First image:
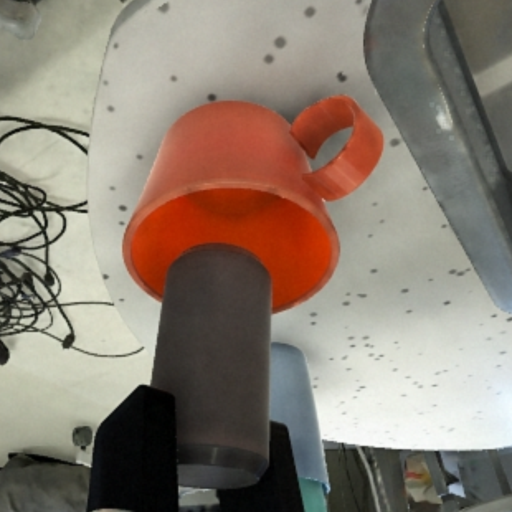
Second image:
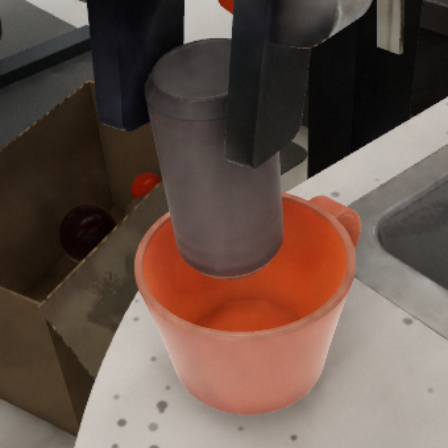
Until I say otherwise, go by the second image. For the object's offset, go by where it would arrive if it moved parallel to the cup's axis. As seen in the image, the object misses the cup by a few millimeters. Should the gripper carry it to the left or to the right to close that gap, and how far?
To the right, 3.1 mm
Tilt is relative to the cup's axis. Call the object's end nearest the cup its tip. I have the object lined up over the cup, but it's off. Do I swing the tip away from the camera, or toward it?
Toward the camera.
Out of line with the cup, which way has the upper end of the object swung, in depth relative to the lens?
Toward the lens
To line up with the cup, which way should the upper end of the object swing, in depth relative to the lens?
Away from the lens
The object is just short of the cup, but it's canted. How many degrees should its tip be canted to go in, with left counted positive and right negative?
+2.7°
